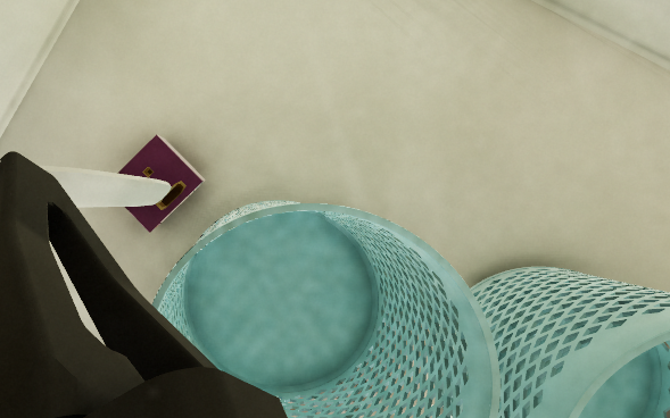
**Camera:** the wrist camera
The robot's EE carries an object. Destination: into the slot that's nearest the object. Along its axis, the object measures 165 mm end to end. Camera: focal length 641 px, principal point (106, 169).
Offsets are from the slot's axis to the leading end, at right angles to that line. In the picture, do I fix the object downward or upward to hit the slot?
Fix it downward in the picture.
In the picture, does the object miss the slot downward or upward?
It misses upward in the picture.
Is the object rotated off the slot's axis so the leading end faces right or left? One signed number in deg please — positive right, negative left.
18
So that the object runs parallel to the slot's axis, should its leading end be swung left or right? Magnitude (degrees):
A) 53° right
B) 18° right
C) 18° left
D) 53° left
C
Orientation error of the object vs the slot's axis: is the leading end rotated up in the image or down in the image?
Down
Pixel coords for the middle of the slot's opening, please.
(171, 195)
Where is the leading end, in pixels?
(163, 193)
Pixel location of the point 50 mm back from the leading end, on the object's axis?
(89, 188)
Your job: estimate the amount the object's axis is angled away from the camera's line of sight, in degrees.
24°
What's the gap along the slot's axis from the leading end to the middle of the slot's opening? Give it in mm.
Hard to tell when looking along the axis: about 24 to 51 mm. A look from the side would settle it.
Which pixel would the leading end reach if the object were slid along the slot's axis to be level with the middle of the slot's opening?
(171, 190)
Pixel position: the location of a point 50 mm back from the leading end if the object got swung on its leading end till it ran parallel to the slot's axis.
(145, 201)
